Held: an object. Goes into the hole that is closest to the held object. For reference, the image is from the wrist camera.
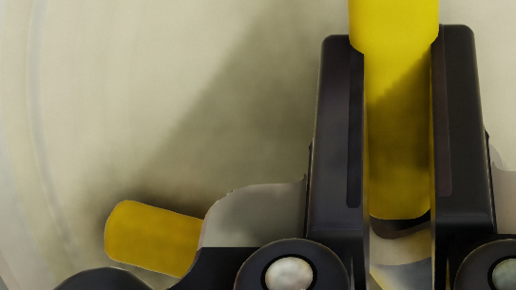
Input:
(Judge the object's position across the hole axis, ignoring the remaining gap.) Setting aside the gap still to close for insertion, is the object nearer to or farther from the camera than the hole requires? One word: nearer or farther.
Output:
nearer
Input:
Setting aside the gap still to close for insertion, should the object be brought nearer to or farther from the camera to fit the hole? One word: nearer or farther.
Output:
farther
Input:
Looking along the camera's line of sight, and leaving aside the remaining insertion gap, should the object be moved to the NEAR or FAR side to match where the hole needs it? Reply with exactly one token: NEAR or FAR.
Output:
FAR
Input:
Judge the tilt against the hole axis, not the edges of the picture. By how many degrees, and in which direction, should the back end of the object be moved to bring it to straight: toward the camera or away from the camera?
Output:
11°, away from the camera
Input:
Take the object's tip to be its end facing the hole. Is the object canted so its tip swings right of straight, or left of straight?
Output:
Left
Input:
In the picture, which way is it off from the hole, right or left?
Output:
left
